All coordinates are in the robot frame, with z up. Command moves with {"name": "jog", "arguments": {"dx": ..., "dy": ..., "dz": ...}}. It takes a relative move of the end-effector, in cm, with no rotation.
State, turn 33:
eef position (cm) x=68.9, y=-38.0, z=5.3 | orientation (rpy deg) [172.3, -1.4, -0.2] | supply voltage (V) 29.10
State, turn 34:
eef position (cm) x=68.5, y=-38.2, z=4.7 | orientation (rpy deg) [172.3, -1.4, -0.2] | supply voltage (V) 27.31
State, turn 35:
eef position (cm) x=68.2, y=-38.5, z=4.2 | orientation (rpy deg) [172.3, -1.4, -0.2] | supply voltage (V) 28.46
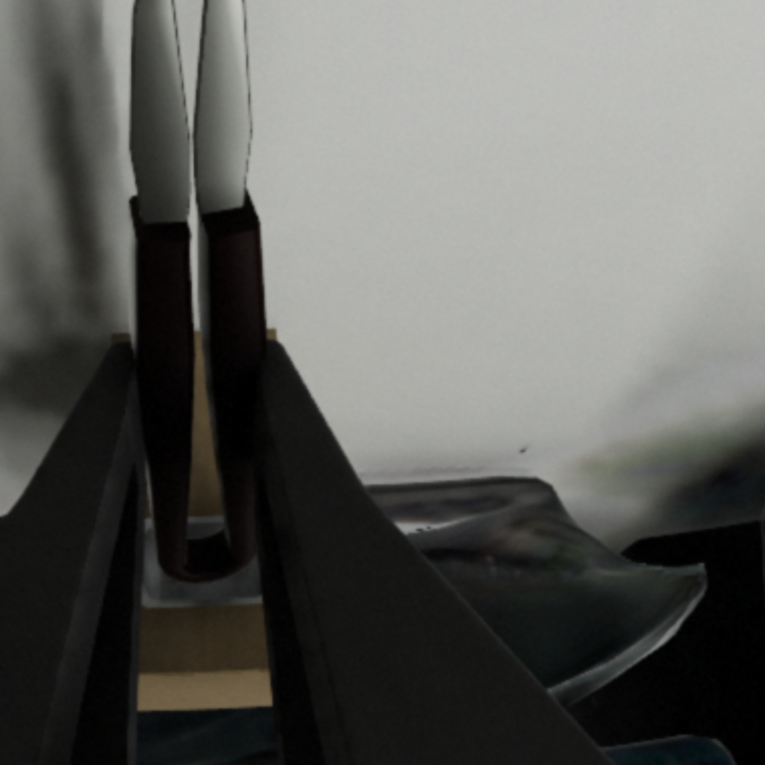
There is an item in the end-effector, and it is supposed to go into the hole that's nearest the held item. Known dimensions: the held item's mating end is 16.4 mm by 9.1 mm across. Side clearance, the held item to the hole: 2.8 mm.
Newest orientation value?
[172.3, -1.4, -0.2]

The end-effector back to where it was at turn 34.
{"name": "jog", "arguments": {"dx": 0.3, "dy": 0.3, "dz": 0.5}}
